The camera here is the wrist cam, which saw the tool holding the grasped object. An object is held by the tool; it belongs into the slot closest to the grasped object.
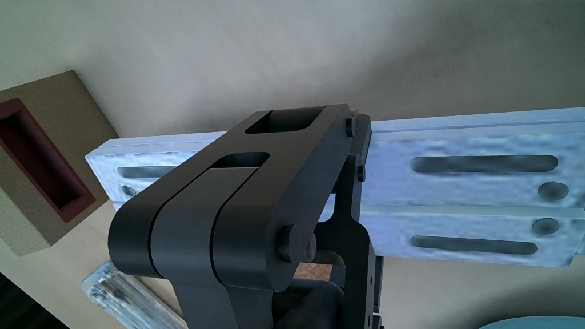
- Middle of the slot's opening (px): (42, 161)
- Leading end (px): (121, 191)
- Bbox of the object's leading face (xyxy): [82, 138, 152, 240]
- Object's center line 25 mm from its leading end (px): (154, 191)
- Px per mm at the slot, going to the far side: 1.7
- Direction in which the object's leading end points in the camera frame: [-0.94, 0.03, 0.35]
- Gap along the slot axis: 0.0371 m
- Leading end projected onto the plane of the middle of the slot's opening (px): (80, 206)
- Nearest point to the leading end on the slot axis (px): (82, 141)
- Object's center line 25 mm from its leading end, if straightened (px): (152, 179)

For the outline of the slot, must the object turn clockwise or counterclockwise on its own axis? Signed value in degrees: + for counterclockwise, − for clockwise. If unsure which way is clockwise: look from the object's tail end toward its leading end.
-4

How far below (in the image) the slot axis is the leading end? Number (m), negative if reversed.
0.0338

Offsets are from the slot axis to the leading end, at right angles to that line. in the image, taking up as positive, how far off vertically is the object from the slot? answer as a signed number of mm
-33.8 mm

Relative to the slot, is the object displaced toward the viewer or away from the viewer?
Away from the viewer

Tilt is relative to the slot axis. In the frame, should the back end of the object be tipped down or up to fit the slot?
up

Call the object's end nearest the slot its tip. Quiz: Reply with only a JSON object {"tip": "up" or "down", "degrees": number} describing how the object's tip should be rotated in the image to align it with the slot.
{"tip": "down", "degrees": 15}
